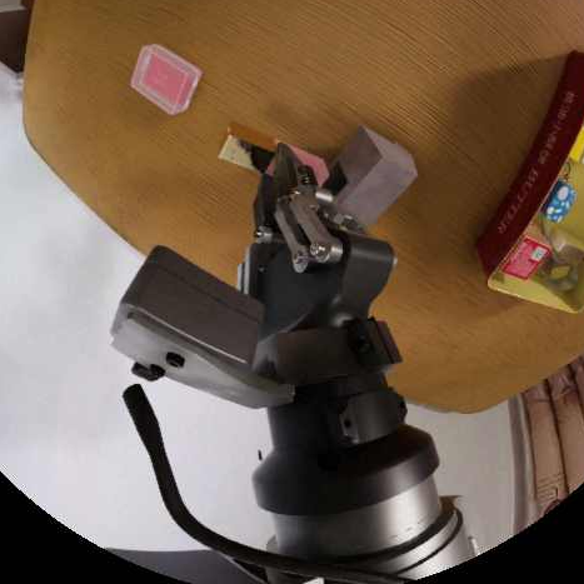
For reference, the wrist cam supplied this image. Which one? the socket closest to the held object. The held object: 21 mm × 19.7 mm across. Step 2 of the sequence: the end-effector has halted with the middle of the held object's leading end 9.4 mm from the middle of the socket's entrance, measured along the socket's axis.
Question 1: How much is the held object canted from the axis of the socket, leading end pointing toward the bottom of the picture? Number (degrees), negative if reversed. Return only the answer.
1
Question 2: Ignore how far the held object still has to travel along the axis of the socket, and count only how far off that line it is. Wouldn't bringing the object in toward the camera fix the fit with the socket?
Yes
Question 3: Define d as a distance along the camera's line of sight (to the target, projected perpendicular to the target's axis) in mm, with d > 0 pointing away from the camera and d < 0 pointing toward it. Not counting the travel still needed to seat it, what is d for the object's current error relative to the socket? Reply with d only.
7.4
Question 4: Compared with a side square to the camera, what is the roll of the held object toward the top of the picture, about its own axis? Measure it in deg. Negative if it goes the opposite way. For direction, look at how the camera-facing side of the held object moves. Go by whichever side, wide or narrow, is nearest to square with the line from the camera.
-30
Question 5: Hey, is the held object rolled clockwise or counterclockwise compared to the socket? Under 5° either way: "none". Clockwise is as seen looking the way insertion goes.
none
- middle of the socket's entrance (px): [333, 182]
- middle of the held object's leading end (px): [320, 176]
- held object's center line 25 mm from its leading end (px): [293, 165]
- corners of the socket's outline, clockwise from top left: [338, 161], [347, 182], [329, 204], [321, 182]
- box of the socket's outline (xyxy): [321, 161, 347, 204]
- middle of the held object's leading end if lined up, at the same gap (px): [324, 178]
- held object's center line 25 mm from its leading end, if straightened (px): [293, 165]
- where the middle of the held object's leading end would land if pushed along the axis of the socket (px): [329, 179]
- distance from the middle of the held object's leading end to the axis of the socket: 7.4 mm
